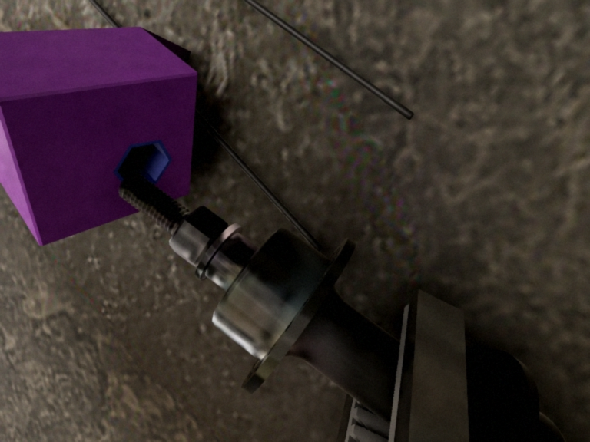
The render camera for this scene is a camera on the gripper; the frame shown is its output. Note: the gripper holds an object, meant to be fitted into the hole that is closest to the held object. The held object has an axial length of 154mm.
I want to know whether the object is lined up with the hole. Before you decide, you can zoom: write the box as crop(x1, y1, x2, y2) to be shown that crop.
crop(0, 30, 340, 370)
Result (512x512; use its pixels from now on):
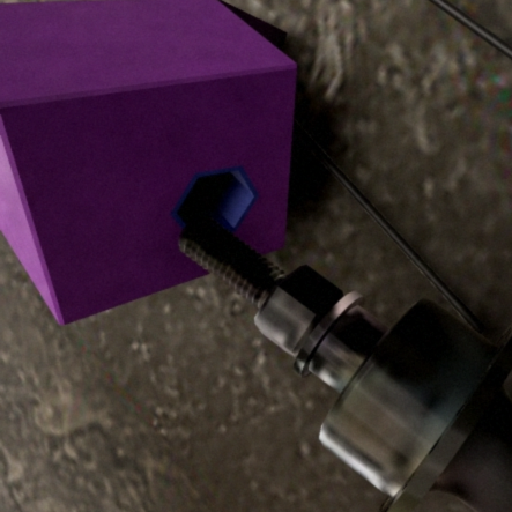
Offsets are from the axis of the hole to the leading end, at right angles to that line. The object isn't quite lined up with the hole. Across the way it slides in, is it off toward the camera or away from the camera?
toward
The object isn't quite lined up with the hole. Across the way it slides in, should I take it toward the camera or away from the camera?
away
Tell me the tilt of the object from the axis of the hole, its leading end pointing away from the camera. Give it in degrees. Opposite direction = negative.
-17
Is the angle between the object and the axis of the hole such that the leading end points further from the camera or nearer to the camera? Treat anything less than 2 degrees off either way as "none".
nearer
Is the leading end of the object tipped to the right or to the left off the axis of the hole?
left
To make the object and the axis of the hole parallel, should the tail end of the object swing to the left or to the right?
left
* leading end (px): (192, 231)
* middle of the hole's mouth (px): (217, 204)
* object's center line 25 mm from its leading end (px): (309, 318)
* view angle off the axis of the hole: 45 degrees
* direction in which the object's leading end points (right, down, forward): [-0.81, -0.58, 0.08]
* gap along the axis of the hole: 7 mm
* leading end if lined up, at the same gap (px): (236, 224)
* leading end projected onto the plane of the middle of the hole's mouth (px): (173, 209)
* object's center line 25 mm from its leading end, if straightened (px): (274, 326)
